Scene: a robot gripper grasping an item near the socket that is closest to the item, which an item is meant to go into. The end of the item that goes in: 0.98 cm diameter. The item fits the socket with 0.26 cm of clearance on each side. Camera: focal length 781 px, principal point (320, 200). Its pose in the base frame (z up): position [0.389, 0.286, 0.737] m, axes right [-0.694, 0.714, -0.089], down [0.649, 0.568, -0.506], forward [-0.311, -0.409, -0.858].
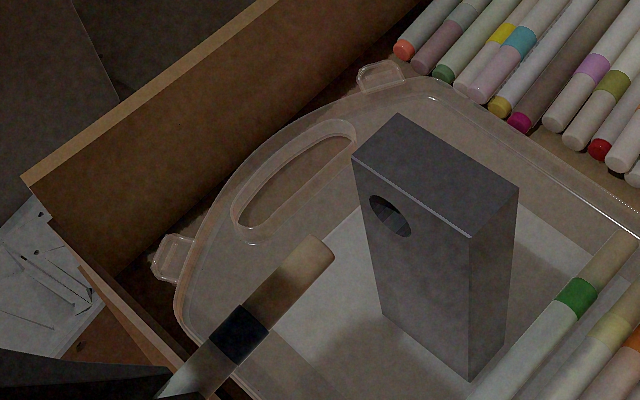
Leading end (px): (323, 245)
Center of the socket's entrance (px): (389, 216)
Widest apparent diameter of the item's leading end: 37 px
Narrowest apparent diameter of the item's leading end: 6 px
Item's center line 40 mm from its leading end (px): (217, 357)
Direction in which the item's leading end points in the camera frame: [0.68, -0.71, 0.20]
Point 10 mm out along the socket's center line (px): (364, 241)
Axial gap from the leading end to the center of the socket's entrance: 18.3 mm
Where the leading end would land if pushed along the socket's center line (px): (369, 200)
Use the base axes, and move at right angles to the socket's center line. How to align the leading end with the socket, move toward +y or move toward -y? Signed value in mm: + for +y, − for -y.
+7.3
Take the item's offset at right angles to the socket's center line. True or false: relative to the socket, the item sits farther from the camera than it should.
True
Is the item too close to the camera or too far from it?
Too far
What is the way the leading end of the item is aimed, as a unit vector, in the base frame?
[-0.99, 0.00, 0.13]
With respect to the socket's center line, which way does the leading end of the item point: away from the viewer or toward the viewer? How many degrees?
Toward, 7°
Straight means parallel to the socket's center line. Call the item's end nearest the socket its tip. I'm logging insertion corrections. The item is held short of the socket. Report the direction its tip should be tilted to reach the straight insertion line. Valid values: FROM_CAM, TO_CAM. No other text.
FROM_CAM
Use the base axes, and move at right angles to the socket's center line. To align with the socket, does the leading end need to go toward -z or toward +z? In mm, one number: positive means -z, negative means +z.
0.0
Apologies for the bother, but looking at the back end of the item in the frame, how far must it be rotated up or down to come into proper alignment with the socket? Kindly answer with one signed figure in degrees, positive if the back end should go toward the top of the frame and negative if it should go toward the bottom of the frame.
+3°
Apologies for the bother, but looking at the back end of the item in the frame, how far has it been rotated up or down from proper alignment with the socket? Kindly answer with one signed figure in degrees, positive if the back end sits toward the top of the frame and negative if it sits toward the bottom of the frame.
-3°
